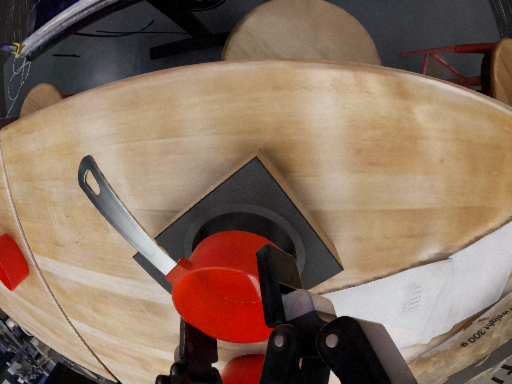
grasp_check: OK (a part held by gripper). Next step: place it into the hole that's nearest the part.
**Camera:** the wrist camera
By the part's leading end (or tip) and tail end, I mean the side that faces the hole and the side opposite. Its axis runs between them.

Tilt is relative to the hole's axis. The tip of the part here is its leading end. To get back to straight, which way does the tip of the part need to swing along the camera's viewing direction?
Away from the camera
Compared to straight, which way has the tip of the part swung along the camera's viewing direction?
Toward the camera
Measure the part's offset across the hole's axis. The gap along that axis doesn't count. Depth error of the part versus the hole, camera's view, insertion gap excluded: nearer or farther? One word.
farther
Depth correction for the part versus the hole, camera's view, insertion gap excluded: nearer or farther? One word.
nearer
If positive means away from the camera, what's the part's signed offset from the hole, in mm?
+4.3 mm
